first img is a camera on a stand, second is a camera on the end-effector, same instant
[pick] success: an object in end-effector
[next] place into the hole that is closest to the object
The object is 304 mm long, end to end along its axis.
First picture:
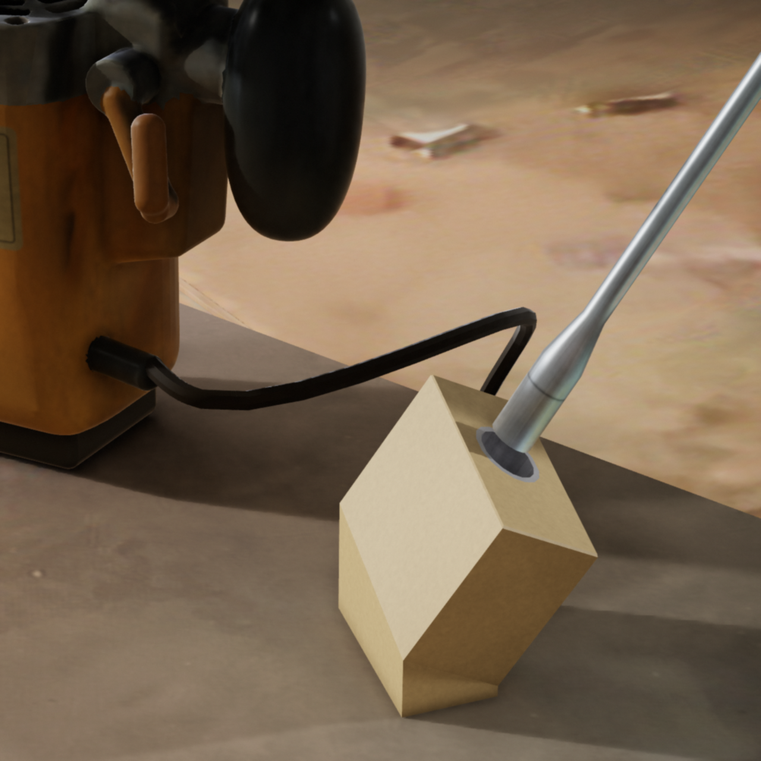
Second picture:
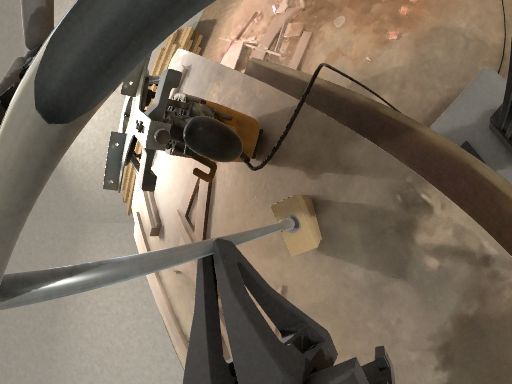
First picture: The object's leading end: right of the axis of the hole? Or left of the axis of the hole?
left
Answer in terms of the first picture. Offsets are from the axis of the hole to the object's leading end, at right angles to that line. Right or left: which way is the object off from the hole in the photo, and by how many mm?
Left, 2.2 mm
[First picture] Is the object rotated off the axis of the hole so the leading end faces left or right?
right
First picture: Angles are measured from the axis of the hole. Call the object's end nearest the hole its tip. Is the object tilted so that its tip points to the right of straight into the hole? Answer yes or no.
yes
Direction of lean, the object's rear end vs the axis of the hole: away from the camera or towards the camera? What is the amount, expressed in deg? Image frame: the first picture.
away, 3°
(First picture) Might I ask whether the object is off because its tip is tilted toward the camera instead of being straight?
Yes
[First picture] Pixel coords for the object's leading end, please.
(510,437)
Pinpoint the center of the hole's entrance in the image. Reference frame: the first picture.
(507,454)
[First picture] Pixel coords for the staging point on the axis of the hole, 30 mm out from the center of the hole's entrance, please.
(560,382)
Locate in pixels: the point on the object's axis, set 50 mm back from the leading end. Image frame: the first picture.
(596,309)
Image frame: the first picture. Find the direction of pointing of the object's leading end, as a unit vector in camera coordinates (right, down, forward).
[-0.50, 0.79, 0.37]
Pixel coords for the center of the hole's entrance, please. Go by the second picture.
(291,224)
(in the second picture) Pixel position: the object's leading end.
(289,223)
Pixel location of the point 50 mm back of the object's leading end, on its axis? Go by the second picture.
(279,225)
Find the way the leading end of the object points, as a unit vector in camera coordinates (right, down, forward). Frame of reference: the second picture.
[0.35, 0.08, 0.93]
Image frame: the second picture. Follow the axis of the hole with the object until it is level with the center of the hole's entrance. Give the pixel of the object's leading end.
(290,223)
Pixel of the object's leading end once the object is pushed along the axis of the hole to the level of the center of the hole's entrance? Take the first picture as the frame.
(502,449)
